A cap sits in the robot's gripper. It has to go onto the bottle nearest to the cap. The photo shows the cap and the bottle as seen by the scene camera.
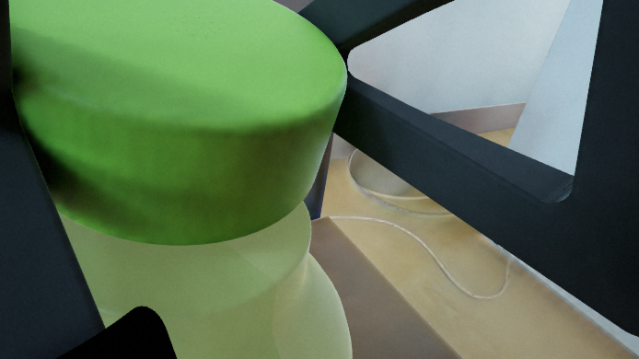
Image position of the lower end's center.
[187, 141]

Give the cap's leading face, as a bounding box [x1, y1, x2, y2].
[16, 71, 316, 248]

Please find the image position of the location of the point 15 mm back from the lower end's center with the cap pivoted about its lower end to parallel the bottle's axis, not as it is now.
[184, 60]

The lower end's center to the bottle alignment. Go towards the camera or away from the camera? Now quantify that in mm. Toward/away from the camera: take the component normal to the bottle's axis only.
12.3 mm towards

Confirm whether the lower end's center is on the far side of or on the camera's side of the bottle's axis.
Far side

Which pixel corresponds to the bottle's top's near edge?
[193, 316]

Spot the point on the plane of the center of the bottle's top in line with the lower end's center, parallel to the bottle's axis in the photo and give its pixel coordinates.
[188, 175]

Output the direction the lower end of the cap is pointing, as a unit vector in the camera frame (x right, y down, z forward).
[-0.31, 0.73, 0.61]

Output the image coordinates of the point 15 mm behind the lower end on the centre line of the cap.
[192, 68]

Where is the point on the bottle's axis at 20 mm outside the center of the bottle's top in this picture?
[185, 105]

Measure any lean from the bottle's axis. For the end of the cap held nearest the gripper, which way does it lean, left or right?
right

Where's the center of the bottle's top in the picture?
[189, 215]

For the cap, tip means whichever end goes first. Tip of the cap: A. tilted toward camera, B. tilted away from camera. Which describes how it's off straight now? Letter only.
B

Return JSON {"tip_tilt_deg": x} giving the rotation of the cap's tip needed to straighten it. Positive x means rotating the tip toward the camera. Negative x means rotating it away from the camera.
{"tip_tilt_deg": 10}
